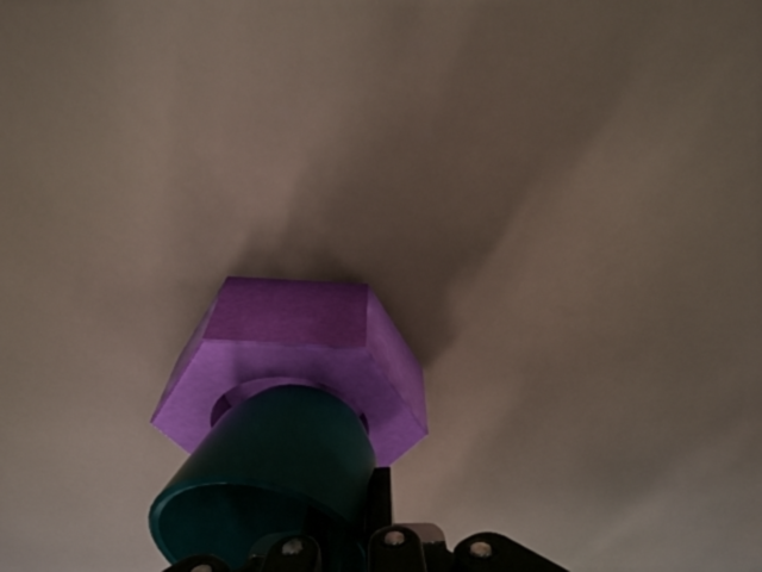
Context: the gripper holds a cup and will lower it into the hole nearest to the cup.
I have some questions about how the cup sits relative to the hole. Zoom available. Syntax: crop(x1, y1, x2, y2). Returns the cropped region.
crop(120, 172, 520, 572)
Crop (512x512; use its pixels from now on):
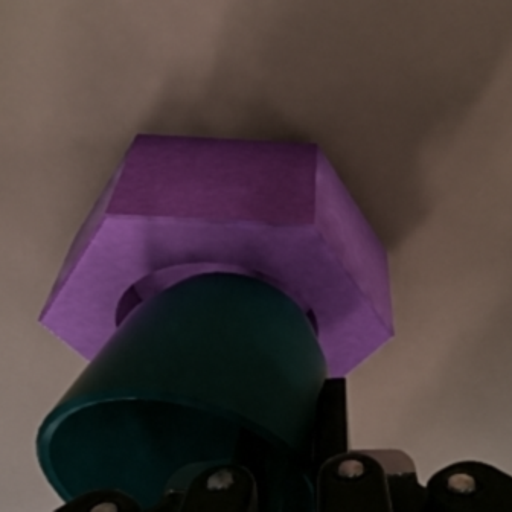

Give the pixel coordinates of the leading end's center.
[236, 331]

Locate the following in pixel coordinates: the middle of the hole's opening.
[217, 330]

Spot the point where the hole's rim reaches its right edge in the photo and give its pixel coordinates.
[316, 342]

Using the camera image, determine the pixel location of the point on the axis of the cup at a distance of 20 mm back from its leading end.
[214, 393]

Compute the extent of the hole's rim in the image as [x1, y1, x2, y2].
[115, 263, 317, 385]

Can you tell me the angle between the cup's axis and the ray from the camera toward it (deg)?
50.7

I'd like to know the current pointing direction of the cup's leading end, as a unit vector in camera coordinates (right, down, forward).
[0.14, -0.52, 0.84]

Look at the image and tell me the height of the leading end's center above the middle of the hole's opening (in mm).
5.8

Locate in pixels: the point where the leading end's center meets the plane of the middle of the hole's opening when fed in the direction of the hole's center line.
[238, 314]

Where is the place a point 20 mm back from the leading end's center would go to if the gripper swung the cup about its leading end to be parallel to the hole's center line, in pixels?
[226, 399]

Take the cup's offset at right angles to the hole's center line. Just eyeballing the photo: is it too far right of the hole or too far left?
It's too far right.

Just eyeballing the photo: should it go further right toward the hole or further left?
It should go further left.

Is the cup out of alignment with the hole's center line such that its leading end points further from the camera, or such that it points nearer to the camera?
Further

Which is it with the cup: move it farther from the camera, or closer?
Move it farther from the camera, 8.5 mm.
